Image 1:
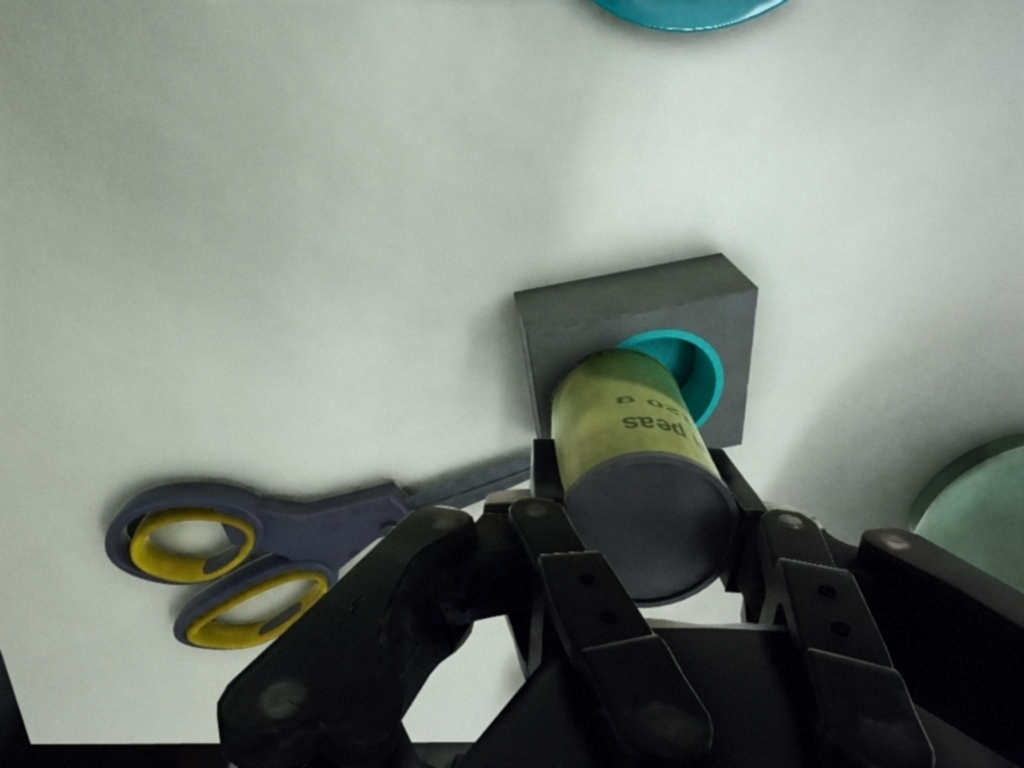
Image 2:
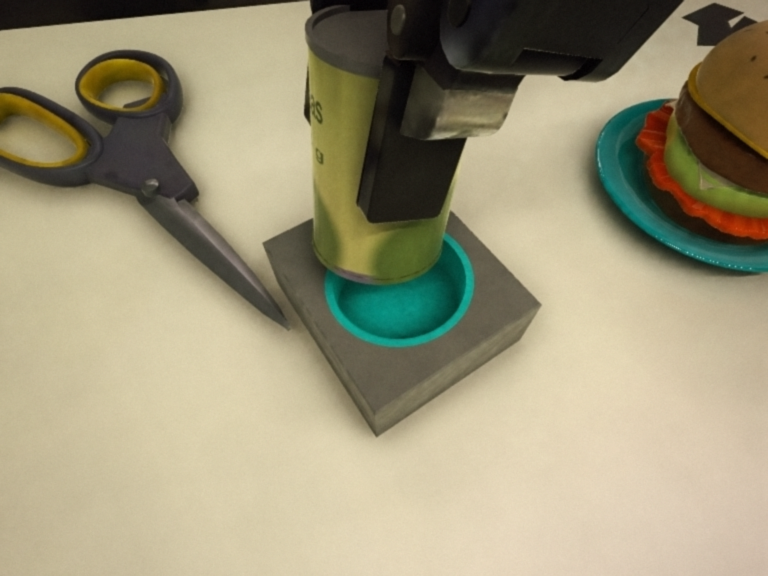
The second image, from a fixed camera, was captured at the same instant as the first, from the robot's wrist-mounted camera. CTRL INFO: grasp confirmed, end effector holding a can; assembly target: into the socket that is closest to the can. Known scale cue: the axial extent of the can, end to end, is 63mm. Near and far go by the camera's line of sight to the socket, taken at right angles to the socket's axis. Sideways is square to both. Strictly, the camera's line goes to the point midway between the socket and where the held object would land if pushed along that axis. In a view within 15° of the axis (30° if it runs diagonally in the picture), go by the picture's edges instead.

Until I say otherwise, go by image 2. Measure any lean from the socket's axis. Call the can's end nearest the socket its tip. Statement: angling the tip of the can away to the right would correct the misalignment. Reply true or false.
true
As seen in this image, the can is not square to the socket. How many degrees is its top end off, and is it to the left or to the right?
5 degrees, to the right
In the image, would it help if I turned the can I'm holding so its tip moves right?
Yes
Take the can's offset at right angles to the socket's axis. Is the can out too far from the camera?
Yes
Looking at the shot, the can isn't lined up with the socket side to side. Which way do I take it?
Right
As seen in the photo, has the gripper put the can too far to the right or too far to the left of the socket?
It has put it too far to the left.
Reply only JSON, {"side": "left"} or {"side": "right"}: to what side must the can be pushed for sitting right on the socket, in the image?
{"side": "right"}
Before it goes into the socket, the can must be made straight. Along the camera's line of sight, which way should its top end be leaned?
Toward the camera
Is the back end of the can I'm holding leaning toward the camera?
No.
